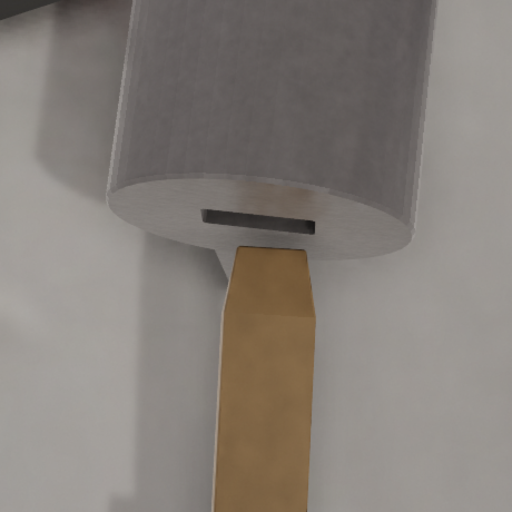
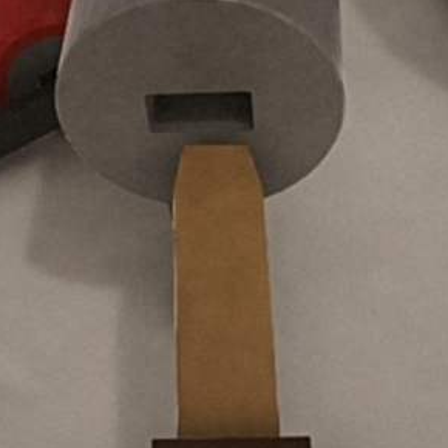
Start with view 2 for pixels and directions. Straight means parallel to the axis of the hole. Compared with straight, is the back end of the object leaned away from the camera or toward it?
Away from the camera

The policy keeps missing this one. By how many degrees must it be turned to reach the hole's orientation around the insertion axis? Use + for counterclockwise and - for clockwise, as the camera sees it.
6°

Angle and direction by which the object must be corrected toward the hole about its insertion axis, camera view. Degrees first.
6° counterclockwise

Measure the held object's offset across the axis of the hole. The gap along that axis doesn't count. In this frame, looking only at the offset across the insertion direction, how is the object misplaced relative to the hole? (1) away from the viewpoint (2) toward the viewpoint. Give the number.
1

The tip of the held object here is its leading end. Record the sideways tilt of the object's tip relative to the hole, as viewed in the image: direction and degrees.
Left, 4°

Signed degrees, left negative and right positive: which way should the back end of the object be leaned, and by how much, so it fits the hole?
-4°

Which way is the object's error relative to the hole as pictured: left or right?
Right
